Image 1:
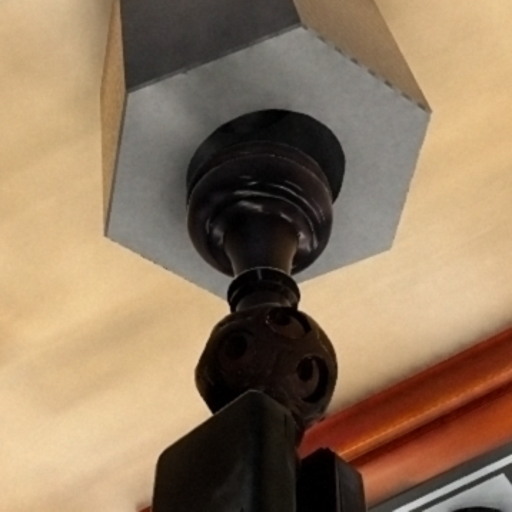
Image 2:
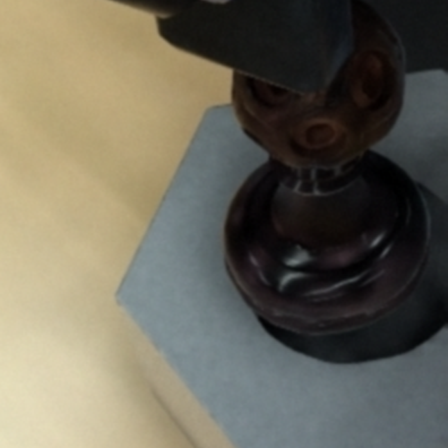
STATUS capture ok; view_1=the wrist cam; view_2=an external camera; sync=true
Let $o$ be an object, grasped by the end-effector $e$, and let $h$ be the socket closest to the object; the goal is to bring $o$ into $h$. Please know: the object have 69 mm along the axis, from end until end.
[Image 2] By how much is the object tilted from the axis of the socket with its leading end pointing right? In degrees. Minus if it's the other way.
+1
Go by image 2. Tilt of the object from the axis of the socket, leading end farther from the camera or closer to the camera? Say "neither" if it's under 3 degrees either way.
closer
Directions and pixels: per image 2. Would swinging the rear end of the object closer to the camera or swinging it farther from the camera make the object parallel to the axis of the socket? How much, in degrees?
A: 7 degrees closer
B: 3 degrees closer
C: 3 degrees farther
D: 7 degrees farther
A
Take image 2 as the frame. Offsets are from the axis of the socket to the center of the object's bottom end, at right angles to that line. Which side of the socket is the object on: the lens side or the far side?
the far side
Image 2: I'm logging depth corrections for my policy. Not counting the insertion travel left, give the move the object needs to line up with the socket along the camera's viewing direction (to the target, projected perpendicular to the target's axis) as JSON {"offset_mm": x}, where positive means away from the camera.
{"offset_mm": -0.9}
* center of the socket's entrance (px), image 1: x=267, y=176
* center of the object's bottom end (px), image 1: x=258, y=196
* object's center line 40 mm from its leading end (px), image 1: x=264, y=358
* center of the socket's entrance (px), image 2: x=351, y=263
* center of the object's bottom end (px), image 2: x=325, y=253
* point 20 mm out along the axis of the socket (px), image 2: x=351, y=207
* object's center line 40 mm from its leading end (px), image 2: x=311, y=95
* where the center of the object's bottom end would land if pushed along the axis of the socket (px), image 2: x=325, y=258
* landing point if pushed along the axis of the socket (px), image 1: x=257, y=190
